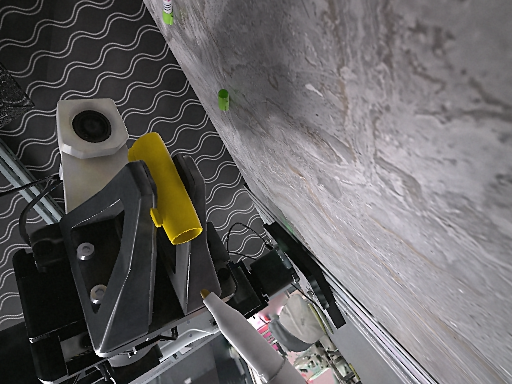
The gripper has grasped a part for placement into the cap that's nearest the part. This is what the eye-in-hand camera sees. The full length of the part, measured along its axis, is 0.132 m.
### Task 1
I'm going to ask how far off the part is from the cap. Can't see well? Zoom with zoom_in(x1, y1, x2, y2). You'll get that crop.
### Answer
zoom_in(100, 174, 310, 384)
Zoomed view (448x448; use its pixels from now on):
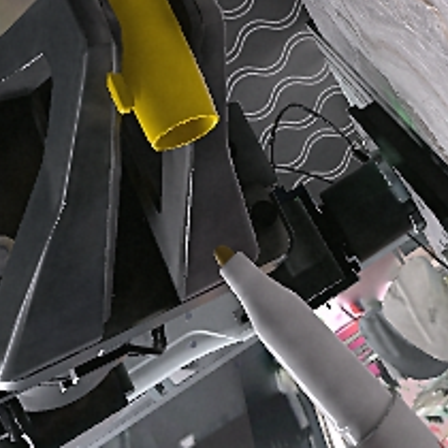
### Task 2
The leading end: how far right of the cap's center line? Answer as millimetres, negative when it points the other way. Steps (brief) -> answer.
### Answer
Leading end at (216, 247), cap at (186, 132)
Gap along the axis ≈ 17.6 mm
Pushed straight in, it lands at (171, 143)
Its miss has a component of 17.9 px left
Scale that way ≈ 6.65 px/mm
Offset = 17.9 / 6.65 = 2.7 mm
Answer: -2.7
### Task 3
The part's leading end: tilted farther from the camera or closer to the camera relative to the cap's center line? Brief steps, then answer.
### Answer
If it were straight, the part would be seen about 81° from end-on
It's seen about 88° from end-on
Its tail end leans 88 - 81 = 7° farther from the camera, so its leading end points closer to the camera
Answer: closer
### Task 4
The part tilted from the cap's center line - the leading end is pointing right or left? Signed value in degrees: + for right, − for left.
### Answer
-17
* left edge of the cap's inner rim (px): (156, 145)
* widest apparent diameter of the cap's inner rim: 63 px
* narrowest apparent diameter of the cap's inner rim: 19 px
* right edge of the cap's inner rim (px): (215, 119)
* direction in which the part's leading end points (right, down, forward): [-0.69, -0.71, 0.14]
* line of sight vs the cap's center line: 72°
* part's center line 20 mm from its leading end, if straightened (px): (275, 381)
